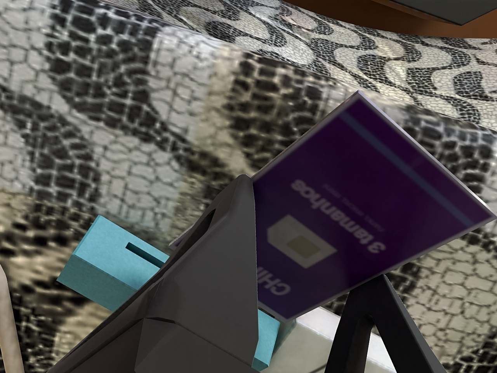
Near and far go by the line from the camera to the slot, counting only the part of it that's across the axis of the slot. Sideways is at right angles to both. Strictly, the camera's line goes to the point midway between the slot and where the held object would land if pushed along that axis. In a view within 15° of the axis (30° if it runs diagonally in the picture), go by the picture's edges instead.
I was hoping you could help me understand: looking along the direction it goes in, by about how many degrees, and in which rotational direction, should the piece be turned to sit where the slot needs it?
3° clockwise
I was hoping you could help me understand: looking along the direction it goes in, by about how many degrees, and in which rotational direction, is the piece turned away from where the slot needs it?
3° counterclockwise
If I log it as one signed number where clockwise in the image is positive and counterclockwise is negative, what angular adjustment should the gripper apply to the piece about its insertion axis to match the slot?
3°
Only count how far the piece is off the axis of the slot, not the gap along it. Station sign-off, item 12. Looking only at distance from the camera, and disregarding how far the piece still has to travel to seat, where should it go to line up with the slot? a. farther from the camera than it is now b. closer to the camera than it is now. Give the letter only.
b
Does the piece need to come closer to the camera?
Yes.
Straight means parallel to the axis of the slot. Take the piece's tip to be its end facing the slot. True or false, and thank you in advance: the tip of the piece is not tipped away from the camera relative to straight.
True
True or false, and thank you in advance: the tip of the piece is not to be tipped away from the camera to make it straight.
False
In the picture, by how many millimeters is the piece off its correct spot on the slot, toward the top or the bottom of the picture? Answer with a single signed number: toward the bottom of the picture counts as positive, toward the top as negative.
+11 mm
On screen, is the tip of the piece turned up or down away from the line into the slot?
up
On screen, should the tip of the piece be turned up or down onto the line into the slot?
down
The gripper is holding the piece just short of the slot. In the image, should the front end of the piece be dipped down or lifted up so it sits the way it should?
down
